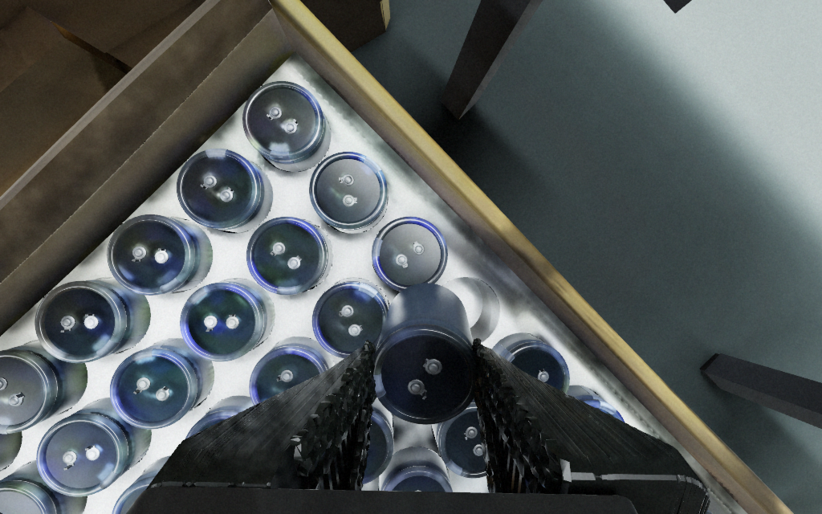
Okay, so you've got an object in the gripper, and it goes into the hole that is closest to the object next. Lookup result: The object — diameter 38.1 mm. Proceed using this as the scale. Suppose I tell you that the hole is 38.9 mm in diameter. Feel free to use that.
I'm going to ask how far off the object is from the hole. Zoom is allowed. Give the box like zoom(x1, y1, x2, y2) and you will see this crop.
zoom(320, 210, 600, 490)
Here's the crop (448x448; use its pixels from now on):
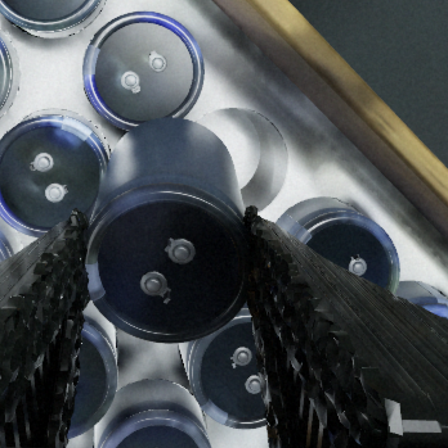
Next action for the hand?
Tilt the object's tail end 8° to the right and 13° toward the top of the picture, pivoting on its leading end. Shift the object 25 mm to the right and 1 mm toward the bottom of the picture. Then push it straight in.
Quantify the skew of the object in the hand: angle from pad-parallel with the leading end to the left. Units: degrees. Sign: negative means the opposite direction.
-1
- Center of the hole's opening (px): (232, 164)
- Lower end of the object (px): (170, 177)
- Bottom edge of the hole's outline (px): (232, 220)
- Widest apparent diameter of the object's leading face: 128 px
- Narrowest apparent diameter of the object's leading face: 118 px
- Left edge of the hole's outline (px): (176, 164)
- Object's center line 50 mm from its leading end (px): (166, 270)
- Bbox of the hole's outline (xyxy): [176, 107, 287, 219]
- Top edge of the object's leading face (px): (170, 115)
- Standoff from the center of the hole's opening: 27 mm
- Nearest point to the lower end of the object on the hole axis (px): (254, 178)
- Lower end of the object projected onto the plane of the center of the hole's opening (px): (160, 162)
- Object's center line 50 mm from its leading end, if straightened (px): (201, 220)
